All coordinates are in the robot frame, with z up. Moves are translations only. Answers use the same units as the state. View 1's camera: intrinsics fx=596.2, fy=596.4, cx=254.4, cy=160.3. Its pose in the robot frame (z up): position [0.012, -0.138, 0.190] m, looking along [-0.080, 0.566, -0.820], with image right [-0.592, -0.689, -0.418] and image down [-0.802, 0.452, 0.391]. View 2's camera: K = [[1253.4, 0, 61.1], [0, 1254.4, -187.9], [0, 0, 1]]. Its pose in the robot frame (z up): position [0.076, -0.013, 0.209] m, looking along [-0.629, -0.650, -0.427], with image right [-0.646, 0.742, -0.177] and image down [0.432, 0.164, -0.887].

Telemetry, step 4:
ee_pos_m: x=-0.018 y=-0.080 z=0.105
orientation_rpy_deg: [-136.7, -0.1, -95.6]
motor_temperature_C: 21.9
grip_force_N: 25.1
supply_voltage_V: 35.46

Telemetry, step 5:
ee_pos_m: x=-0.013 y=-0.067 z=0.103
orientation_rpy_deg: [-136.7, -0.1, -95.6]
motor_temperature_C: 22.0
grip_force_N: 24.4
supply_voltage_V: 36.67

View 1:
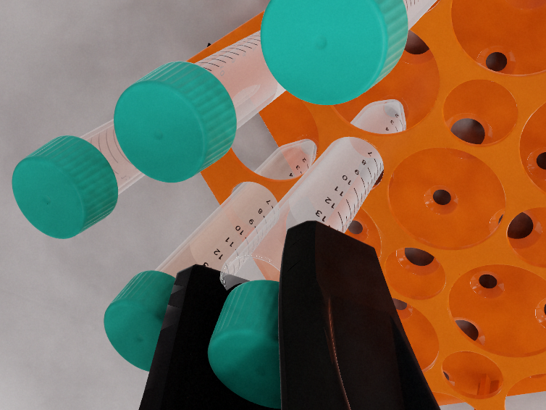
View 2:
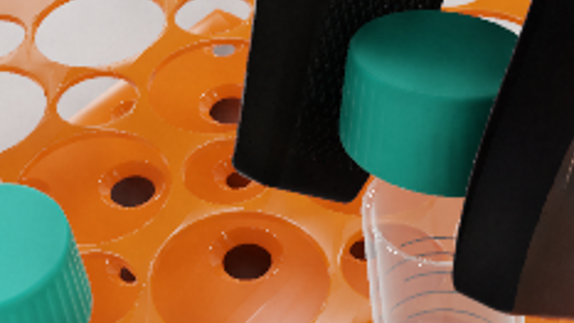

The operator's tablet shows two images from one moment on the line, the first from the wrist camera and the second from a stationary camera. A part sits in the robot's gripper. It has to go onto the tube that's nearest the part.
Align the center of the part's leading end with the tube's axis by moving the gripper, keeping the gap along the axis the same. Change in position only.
x=0.006 y=0.003 z=0.000
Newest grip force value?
24.4 N
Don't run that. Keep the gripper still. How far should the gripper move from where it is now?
x=0.000 y=0.000 z=0.000
